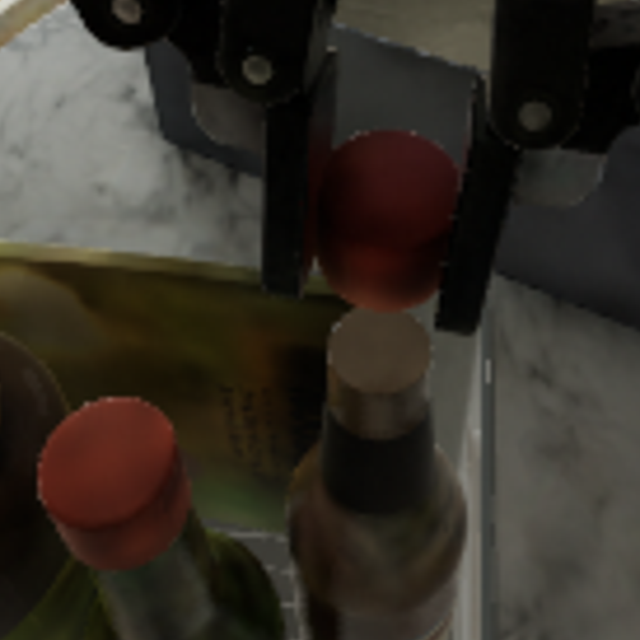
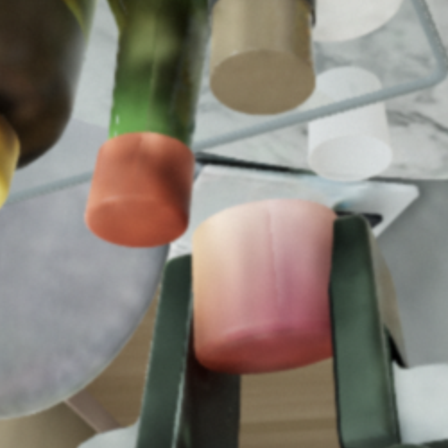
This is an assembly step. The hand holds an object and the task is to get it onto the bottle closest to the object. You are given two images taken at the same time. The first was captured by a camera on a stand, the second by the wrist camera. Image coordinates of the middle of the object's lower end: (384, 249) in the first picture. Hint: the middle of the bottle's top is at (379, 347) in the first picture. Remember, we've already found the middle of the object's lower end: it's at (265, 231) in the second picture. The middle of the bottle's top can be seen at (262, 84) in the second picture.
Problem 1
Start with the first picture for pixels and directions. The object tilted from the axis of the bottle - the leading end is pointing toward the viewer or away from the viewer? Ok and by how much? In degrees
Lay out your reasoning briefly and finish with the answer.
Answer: If it were straight, the object would be seen about 38° from end-on
It's seen about 32° from end-on
Its back end leans 38 - 32 = 6° toward the viewer, so its leading end points away from the viewer
Answer: away, 6°
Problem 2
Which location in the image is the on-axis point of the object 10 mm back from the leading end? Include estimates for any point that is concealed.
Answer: (388, 218)
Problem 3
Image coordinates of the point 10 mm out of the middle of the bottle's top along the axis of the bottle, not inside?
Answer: (379, 318)
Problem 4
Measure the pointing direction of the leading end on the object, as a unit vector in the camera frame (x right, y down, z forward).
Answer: [-0.03, 0.66, 0.75]
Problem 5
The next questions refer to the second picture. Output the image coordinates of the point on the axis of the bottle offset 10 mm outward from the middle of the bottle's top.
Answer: (262, 126)
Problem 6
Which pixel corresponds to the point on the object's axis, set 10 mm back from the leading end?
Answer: (272, 291)
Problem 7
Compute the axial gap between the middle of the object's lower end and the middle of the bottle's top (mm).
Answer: 31.8 mm
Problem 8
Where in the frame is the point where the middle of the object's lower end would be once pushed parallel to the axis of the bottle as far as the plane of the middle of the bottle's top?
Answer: (266, 83)
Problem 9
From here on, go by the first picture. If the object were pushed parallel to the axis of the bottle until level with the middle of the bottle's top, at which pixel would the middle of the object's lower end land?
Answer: (383, 347)
